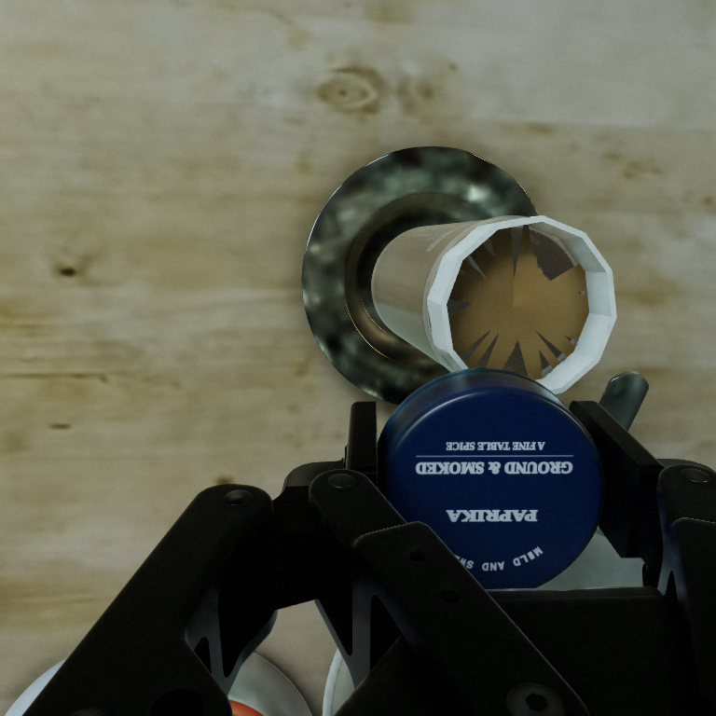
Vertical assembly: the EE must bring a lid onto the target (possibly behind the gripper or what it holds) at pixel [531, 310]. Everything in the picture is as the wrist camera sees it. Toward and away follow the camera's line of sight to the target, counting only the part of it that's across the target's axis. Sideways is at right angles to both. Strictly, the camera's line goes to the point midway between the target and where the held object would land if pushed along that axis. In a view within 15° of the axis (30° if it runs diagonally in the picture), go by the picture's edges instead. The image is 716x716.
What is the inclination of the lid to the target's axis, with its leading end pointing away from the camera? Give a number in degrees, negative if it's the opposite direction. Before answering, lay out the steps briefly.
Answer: Leading end at (478, 470)
10 mm back along its center line: (487, 487)
If it were straight, that would be at (493, 484)
The difference has a component of 3.9 px towards the camera
At about 4.0 px/mm, that's 3.9 / 4.0 = 1.0 mm
Its rear end leans asin(1.0 / 10) = 6° that way, so its leading end points away from the camera
=> 6

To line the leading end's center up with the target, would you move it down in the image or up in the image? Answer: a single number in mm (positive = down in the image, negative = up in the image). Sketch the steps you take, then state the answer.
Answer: Leading end at (478, 470), target at (531, 310)
Gap along the axis ≈ 4.8 mm
Pushed straight on, it lands at (472, 463)
Its miss has a component of 162.2 px down in the image
Scale that way ≈ 4.04 px/mm
Offset = 162.2 / 4.04 = 40.1 mm
=> -40.1

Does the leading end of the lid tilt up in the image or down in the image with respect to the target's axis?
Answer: Up

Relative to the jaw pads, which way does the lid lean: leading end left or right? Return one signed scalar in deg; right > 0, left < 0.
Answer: 1
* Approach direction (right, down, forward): [-0.16, -0.16, 0.97]
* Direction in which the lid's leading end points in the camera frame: [-0.01, -0.22, 0.97]
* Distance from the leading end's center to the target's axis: 40.8 mm
